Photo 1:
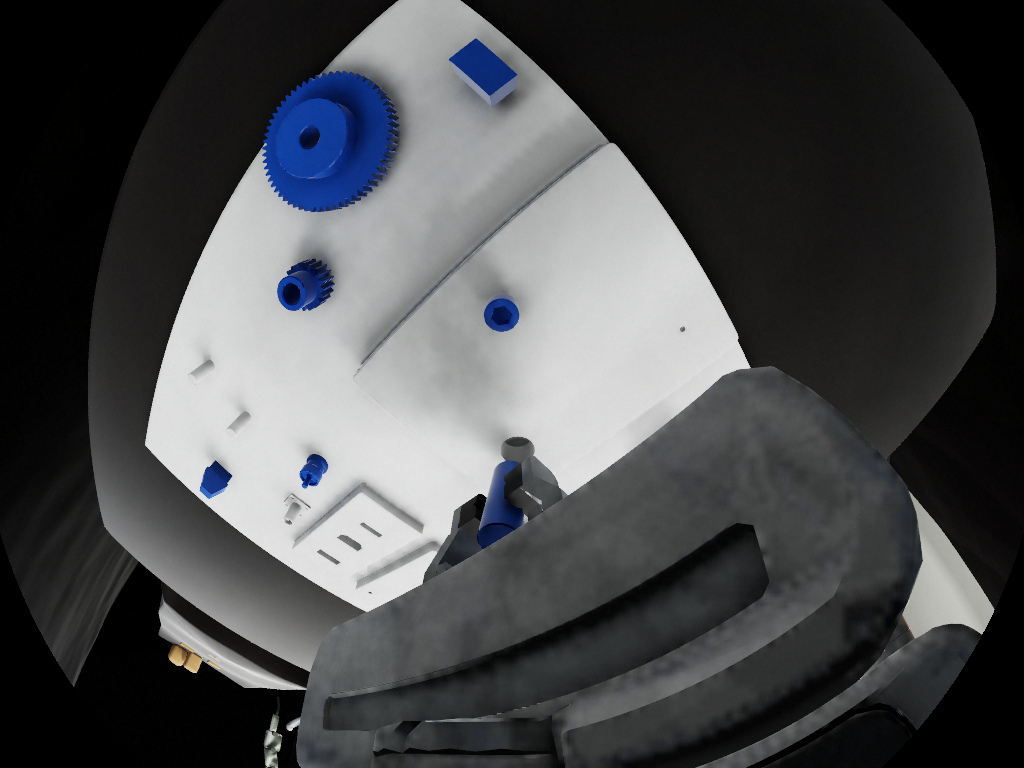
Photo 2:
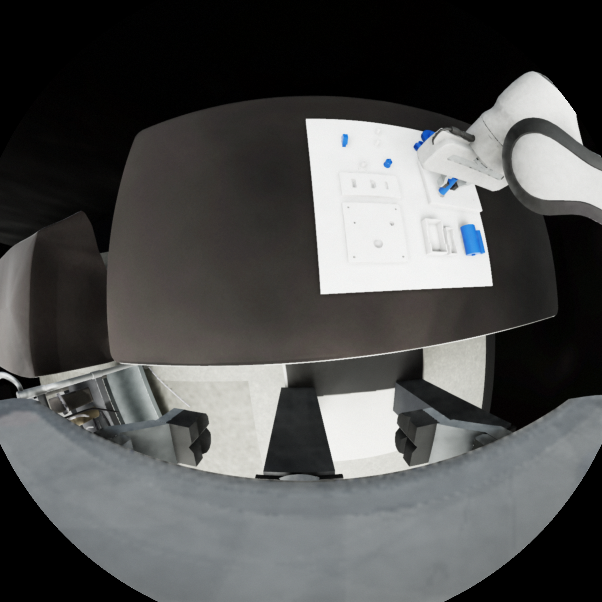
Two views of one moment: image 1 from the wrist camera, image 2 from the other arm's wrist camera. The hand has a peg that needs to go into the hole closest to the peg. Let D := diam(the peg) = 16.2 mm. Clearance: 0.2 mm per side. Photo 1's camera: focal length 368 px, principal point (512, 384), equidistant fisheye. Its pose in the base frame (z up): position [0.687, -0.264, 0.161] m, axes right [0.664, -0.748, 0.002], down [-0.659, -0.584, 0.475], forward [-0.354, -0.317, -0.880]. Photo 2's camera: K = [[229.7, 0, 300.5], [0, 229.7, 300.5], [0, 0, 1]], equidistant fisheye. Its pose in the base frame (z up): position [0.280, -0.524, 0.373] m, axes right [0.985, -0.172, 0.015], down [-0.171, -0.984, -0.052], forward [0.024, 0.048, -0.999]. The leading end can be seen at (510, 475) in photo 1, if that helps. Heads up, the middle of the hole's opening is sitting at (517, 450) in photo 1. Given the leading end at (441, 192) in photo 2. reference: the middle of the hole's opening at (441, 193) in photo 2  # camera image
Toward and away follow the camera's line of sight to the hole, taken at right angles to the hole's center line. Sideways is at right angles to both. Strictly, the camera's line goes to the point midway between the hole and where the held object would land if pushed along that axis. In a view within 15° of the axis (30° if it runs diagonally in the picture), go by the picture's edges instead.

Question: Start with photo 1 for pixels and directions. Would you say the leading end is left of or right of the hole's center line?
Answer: left

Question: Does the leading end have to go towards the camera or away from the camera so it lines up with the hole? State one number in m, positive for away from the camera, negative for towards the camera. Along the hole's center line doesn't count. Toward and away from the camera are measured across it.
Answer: -0.006

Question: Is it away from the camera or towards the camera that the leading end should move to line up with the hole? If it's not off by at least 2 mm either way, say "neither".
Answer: towards

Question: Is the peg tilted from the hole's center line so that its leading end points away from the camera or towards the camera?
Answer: away

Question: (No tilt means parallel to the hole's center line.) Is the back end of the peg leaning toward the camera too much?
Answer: Yes

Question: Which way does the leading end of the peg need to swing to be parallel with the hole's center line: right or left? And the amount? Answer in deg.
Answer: left, 5 deg

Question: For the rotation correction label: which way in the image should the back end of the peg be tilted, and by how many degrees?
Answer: Right, 5°
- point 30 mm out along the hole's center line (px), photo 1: (518, 494)
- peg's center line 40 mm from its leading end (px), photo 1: (501, 526)
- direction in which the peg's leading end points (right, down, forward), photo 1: [0.08, -0.27, 0.96]
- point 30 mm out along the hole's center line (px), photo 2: (449, 187)
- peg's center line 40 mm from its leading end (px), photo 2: (452, 179)
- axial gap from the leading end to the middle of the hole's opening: 0.011 m
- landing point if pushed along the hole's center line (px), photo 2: (438, 194)
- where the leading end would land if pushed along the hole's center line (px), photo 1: (510, 460)
